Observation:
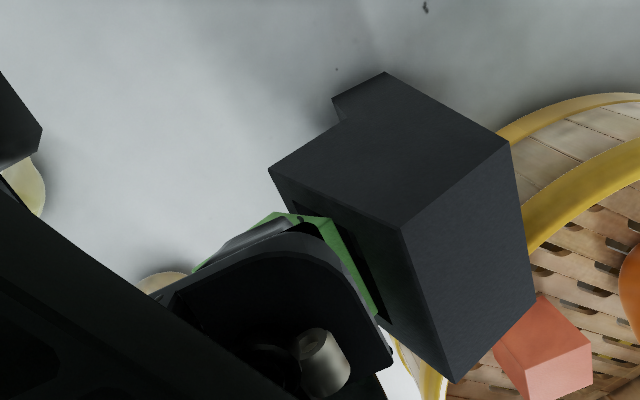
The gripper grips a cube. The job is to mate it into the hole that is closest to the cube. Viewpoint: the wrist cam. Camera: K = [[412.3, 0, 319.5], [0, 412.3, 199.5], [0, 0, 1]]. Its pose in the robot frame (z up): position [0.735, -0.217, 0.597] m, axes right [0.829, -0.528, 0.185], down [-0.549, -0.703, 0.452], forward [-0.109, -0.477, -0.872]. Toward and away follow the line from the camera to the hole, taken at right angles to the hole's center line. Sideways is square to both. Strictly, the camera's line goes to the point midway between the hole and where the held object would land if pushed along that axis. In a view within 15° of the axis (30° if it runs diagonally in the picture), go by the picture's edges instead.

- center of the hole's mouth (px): (340, 260)
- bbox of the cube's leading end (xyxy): [273, 210, 381, 312]
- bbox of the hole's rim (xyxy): [290, 198, 394, 327]
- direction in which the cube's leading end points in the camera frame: [0.70, -0.54, 0.46]
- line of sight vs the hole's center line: 74°
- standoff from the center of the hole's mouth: 3.8 mm
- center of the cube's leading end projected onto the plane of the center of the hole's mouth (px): (333, 251)
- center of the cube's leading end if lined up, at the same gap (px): (331, 267)
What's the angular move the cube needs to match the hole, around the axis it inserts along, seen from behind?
10 degrees clockwise
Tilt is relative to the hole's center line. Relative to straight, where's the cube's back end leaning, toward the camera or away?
It's leaning toward the camera.
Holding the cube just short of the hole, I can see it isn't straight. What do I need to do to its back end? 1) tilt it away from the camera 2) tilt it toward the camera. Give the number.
1
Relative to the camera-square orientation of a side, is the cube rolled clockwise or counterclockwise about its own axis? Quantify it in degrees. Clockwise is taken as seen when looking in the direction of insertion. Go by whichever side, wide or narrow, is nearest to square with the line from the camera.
clockwise, 29°
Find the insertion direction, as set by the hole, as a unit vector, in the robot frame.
[0.91, -0.18, -0.38]
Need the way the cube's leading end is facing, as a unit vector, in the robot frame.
[0.83, -0.21, -0.52]
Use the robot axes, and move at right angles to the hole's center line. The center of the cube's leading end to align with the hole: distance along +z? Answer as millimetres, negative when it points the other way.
2.2
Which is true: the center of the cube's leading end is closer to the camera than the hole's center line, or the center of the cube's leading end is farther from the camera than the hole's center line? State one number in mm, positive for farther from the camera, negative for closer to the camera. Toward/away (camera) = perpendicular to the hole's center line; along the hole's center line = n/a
0.1
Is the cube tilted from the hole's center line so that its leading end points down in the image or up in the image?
up
